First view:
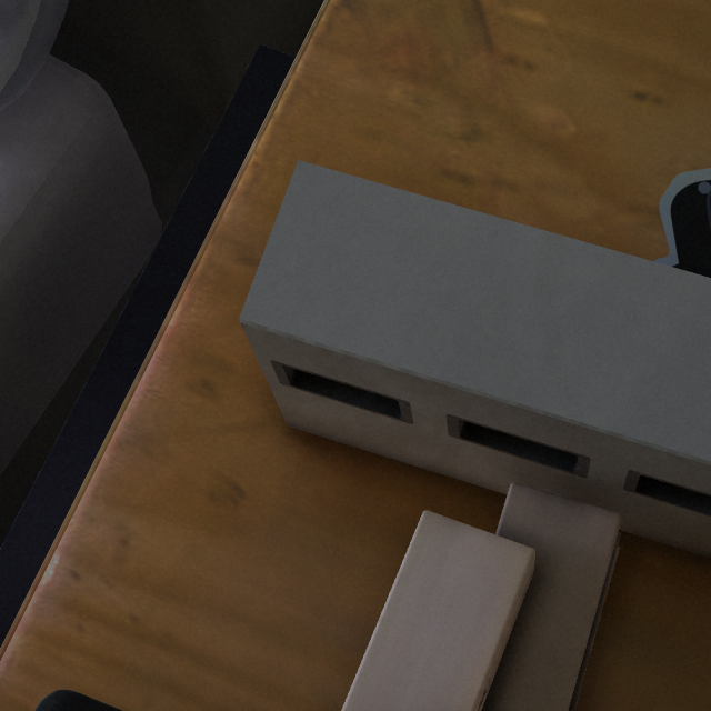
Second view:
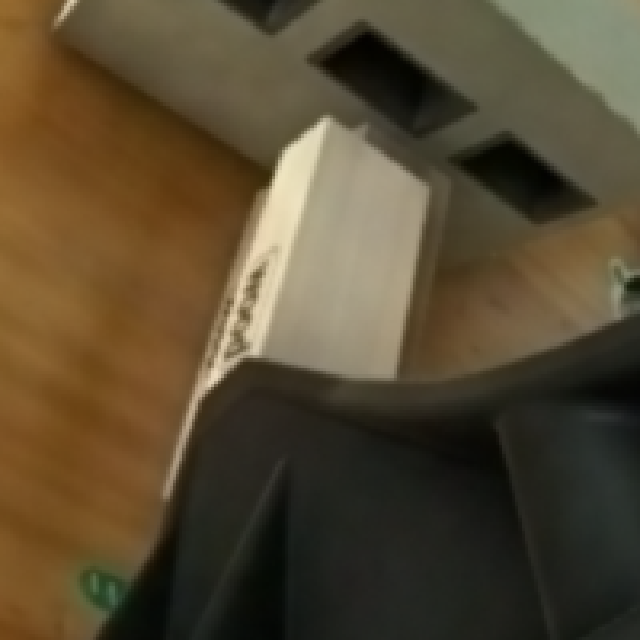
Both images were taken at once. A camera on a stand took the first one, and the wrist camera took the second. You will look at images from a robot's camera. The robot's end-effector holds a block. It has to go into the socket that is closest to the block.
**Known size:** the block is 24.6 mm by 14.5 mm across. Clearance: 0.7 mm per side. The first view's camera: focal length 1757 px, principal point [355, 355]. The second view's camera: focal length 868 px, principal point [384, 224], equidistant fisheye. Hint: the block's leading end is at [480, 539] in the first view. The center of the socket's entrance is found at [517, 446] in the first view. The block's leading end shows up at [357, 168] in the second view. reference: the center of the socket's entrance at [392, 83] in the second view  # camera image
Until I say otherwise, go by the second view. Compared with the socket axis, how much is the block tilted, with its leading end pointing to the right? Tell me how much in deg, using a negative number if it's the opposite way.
-1
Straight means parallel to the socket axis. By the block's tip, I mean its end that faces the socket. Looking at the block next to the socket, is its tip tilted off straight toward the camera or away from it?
Its tip is tilted off away from the camera.
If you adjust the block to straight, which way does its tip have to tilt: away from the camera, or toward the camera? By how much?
Toward the camera, 8 degrees
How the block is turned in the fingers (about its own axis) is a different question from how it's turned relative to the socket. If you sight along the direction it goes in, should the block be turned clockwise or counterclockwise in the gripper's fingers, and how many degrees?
Clockwise, 2 degrees
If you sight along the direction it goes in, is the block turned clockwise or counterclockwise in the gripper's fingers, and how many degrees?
Counterclockwise, 2 degrees
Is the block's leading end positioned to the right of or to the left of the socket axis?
Left
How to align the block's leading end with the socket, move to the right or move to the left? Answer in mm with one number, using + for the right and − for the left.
+1.9
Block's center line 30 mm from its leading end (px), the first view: [427, 671]
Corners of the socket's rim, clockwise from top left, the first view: [458, 418], [578, 455], [575, 473], [459, 437]
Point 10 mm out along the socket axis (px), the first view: [503, 490]
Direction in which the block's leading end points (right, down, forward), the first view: [0.38, -0.85, 0.37]
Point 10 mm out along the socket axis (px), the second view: [380, 123]
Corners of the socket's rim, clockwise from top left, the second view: [317, 63], [367, 30], [466, 104], [413, 131]
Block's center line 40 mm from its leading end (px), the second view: [309, 356]
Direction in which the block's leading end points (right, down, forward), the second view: [0.17, -0.77, 0.61]
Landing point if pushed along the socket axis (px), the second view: [382, 81]
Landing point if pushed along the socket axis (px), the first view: [510, 445]
